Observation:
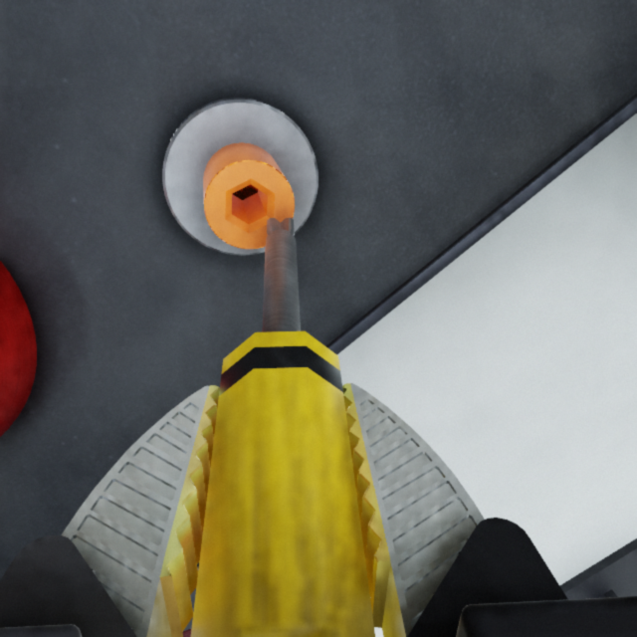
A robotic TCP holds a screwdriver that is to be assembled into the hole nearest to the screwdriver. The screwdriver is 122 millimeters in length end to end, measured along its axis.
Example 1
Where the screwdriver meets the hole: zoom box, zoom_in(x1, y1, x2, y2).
zoom_in(160, 130, 340, 310)
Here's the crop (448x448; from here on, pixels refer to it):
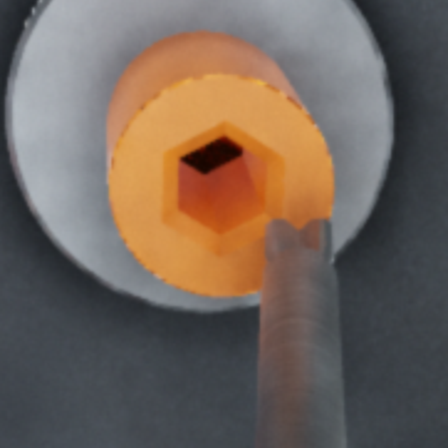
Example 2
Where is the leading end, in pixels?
[299, 240]
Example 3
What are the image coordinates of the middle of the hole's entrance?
[223, 190]
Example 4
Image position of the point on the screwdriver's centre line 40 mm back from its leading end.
[300, 433]
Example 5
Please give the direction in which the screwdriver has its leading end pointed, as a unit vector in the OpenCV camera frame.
[-0.06, -0.62, 0.78]
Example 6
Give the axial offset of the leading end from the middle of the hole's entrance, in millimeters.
4.2 mm
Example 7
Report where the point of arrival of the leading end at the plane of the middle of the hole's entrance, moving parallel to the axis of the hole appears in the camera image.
[294, 230]
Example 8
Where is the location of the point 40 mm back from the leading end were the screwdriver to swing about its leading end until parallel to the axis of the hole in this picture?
[353, 363]
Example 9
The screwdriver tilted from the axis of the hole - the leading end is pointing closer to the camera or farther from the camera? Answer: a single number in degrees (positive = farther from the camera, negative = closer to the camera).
-8
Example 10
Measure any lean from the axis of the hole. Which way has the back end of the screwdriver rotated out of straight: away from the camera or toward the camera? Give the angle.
Away from the camera, 8°
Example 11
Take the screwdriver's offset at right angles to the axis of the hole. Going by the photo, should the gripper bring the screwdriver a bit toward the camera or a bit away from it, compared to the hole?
A bit toward the camera, 7.9 mm.
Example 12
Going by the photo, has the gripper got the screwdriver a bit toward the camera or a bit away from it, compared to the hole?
A bit away from the camera, 7.9 mm.
